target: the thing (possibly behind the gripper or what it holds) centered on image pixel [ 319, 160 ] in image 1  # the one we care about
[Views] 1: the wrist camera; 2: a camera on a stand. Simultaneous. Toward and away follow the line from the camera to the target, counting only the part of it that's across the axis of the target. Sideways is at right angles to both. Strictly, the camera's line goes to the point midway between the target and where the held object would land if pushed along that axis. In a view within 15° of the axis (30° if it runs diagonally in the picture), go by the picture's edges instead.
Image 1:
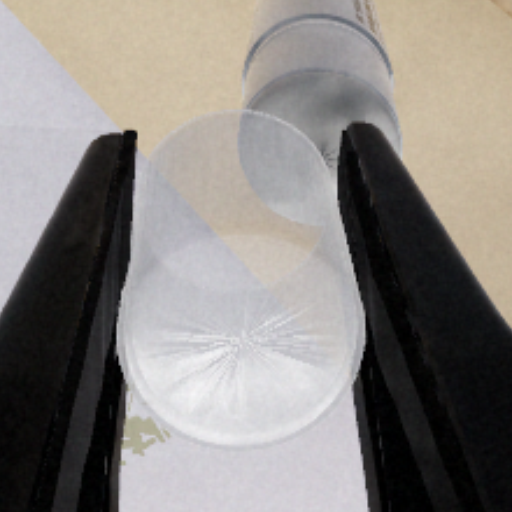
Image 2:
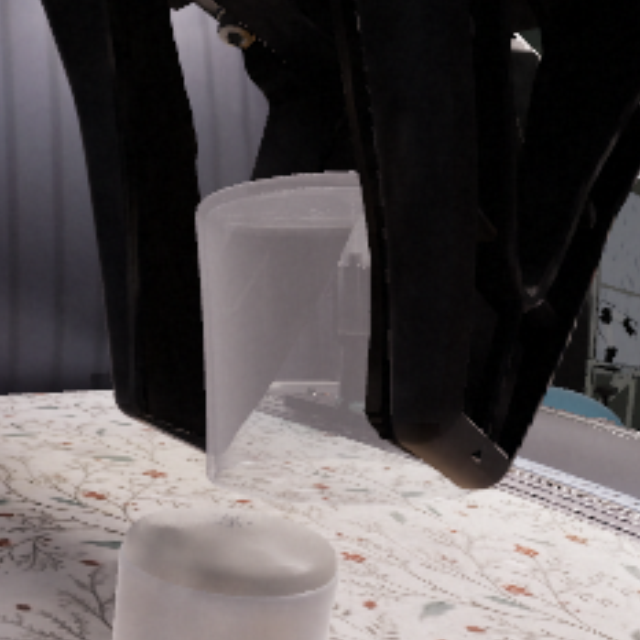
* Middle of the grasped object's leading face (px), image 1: (234, 203)
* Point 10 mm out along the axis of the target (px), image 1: (321, 201)
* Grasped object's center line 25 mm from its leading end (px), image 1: (242, 342)
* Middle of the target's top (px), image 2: (233, 520)
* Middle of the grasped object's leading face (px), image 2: (342, 477)
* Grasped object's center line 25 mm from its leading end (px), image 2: (328, 202)
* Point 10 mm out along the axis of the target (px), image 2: (241, 423)
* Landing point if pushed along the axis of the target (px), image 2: (333, 548)
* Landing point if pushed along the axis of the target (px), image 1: (239, 175)

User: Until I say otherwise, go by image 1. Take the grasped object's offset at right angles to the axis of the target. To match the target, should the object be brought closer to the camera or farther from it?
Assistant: Closer

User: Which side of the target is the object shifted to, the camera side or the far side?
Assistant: The far side, 3.2 mm.

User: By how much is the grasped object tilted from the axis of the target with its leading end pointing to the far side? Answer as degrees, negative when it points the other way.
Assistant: 1

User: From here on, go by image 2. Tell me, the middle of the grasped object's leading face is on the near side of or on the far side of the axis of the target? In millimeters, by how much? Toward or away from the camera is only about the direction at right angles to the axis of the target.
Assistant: Near side, 4.8 mm

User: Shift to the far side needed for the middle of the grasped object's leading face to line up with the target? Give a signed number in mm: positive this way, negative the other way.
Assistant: 4.8
